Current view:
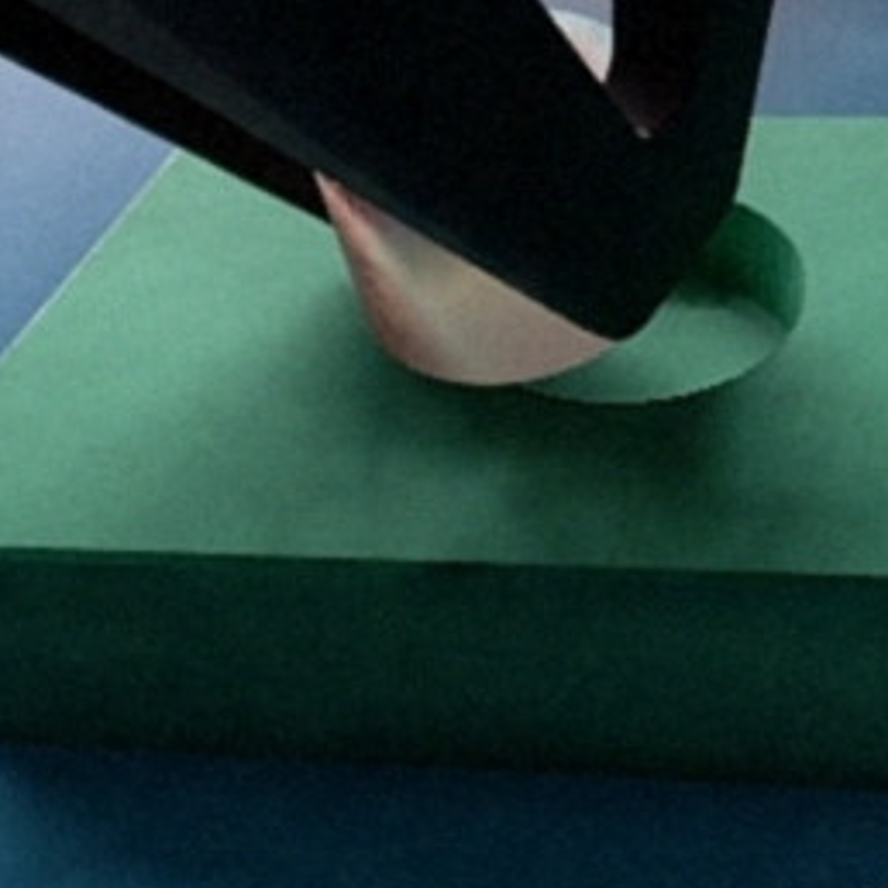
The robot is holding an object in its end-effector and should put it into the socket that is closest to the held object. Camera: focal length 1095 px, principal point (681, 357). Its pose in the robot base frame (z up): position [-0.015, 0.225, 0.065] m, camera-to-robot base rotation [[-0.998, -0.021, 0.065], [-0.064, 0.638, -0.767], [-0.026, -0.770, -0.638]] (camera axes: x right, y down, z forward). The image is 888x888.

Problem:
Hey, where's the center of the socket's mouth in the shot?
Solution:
(625, 278)

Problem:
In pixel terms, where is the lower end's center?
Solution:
(513, 278)

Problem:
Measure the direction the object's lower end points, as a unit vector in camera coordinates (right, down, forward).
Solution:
[0.08, 0.72, 0.69]

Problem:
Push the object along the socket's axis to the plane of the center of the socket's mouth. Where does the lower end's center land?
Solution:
(514, 290)

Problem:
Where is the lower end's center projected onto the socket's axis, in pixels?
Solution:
(624, 266)

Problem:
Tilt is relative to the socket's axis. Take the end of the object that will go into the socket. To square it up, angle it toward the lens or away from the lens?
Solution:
Toward the lens

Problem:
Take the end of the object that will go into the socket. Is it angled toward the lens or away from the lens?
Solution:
Away from the lens

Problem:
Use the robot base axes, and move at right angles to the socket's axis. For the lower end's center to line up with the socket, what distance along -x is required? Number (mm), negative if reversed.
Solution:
+8.0

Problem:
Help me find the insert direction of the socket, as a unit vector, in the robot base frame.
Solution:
[0.00, 0.00, -1.00]

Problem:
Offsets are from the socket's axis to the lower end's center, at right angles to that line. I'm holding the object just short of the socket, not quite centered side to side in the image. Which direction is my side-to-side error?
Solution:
Leftward.

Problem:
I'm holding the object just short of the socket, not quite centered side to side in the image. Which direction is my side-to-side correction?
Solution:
Rightward.

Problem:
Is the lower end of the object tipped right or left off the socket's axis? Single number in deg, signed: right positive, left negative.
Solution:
+3.8

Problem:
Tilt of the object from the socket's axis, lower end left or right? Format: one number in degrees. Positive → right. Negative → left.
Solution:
+3.8

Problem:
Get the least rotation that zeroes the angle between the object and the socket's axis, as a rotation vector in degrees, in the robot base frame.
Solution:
[4, -3, 0]
